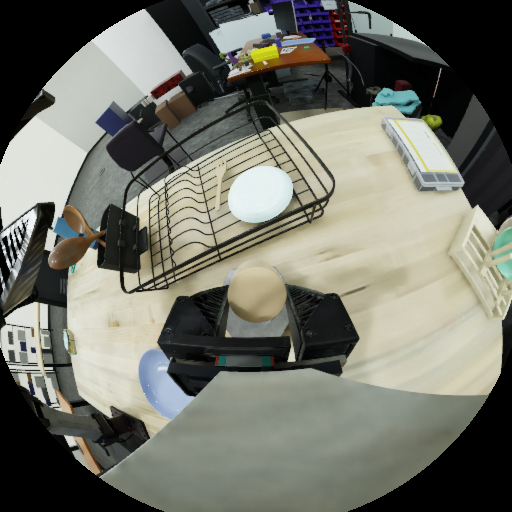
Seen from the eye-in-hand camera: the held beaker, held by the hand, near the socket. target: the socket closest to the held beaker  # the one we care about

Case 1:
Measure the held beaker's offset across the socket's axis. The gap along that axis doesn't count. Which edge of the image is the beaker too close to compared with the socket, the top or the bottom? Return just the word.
top
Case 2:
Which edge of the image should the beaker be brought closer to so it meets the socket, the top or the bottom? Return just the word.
bottom
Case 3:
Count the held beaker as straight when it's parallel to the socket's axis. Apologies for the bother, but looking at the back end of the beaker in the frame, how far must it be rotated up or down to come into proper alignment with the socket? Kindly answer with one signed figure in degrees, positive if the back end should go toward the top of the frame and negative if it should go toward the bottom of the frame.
+8.5°
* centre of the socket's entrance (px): (255, 306)
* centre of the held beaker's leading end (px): (255, 282)
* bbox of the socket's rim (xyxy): [232, 284, 277, 327]
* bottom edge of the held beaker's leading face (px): (255, 303)
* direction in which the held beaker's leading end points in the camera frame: [-0.03, -0.11, 0.99]
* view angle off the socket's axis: 13.4°
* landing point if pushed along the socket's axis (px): (255, 281)
